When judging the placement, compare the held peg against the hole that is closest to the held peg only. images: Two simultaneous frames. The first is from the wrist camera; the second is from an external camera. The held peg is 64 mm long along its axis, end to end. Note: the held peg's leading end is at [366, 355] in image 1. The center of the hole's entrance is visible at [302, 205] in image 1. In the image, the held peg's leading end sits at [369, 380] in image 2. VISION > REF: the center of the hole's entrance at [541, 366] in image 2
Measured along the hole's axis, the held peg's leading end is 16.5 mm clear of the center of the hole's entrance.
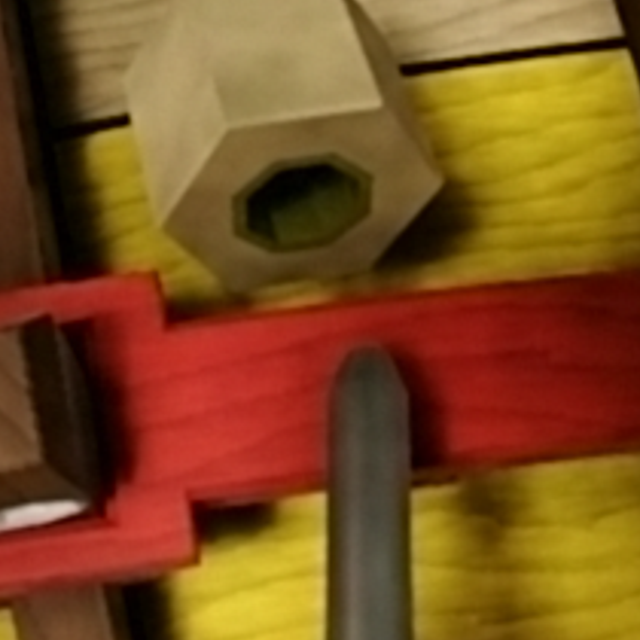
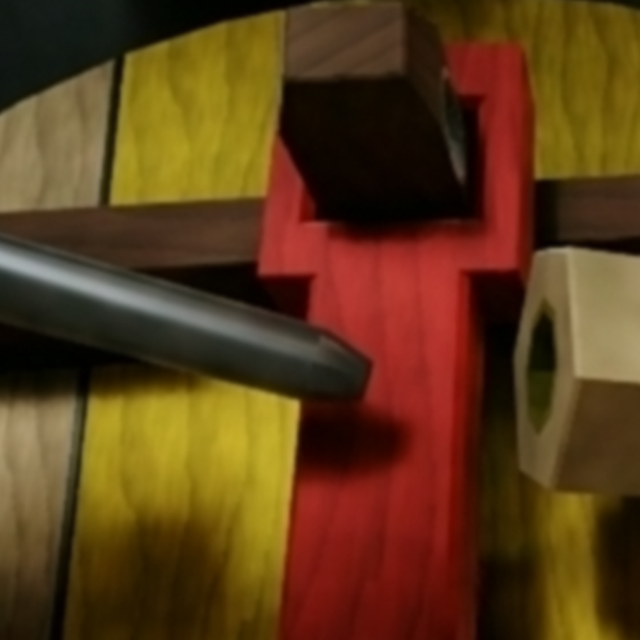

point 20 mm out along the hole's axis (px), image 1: [354, 376]
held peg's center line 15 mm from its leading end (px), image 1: [367, 504]
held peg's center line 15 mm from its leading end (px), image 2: [202, 333]
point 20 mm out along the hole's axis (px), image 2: [332, 347]
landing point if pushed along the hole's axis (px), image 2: [537, 393]
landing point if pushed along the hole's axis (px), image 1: [323, 217]

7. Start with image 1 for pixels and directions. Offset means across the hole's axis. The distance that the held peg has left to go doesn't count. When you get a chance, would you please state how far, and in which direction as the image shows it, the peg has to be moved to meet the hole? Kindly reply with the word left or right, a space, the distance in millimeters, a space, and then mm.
left 2 mm

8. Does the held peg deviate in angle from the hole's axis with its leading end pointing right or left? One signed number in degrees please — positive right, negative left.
13

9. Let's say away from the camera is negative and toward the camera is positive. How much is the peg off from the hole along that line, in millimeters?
-3 mm

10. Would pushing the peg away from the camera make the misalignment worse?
Yes
